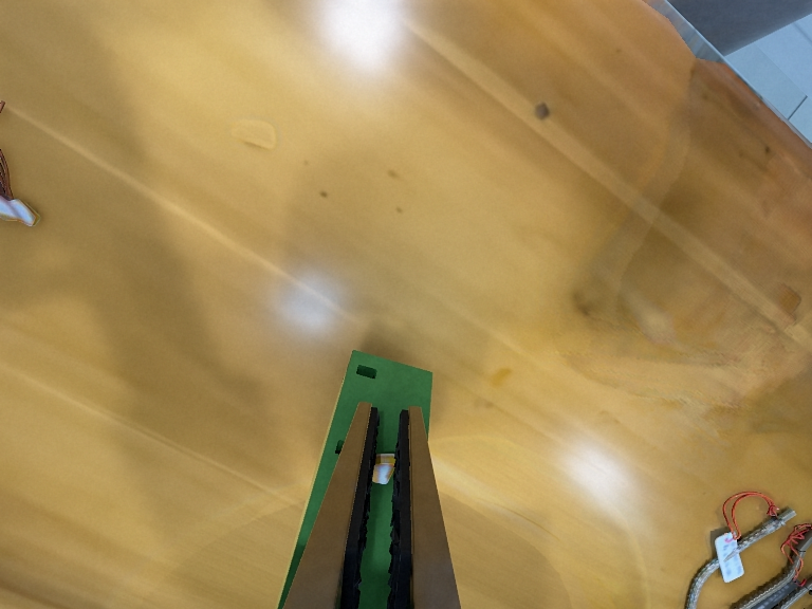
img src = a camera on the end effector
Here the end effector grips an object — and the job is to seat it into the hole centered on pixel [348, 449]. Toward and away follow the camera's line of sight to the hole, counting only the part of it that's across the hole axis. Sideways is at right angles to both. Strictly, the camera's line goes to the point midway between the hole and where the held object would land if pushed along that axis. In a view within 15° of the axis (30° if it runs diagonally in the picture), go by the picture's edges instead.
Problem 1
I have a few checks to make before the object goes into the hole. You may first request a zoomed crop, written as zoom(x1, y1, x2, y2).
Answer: zoom(330, 410, 470, 550)
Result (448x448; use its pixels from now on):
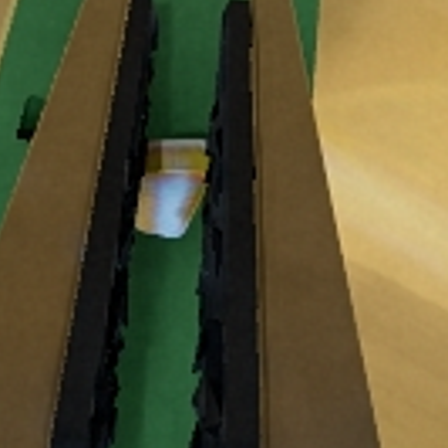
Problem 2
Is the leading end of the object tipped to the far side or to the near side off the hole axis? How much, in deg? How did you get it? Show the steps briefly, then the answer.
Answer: If it were straight, the object would be seen about 22° from end-on
It's seen about 26° from end-on
Its tail end leans 26 - 22 = 4° to the far side, so its leading end points to the near side
Final answer: 4° to the near side
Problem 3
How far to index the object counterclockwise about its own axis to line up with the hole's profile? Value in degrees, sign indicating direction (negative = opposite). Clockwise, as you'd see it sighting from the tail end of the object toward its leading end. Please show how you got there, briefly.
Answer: Across its leading end, its midline runs from (135, 222) to (183, 228)
Matched to the hole, that would run from (135, 220) to (183, 229)
So it's rolled about 3° counterclockwise
Final answer: -3
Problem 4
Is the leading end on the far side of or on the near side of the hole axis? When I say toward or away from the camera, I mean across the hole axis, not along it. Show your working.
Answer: Leading end at (159, 225), hole at (58, 125)
Gap along the axis ≈ 2.3 mm
Pushed straight in, it lands at (154, 232)
Its miss has a component of 36.9 px to the near side
Scale that way ≈ 9.24 px/mm
Offset = 36.9 / 9.24 = 4.0 mm
Final answer: Near side
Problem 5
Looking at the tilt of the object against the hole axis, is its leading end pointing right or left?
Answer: Right
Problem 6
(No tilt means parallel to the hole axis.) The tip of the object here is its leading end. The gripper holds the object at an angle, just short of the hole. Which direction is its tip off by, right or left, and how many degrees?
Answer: Right, 8 degrees
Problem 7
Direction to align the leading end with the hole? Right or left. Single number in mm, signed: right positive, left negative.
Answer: -14.9
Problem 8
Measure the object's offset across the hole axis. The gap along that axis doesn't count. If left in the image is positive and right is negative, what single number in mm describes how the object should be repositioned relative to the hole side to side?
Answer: +14.9 mm
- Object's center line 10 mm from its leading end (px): (173, 178)
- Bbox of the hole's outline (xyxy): [15, 93, 99, 157]
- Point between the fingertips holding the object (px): (181, 91)
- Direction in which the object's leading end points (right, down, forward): [-0.19, 0.77, 0.61]
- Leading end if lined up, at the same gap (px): (62, 116)
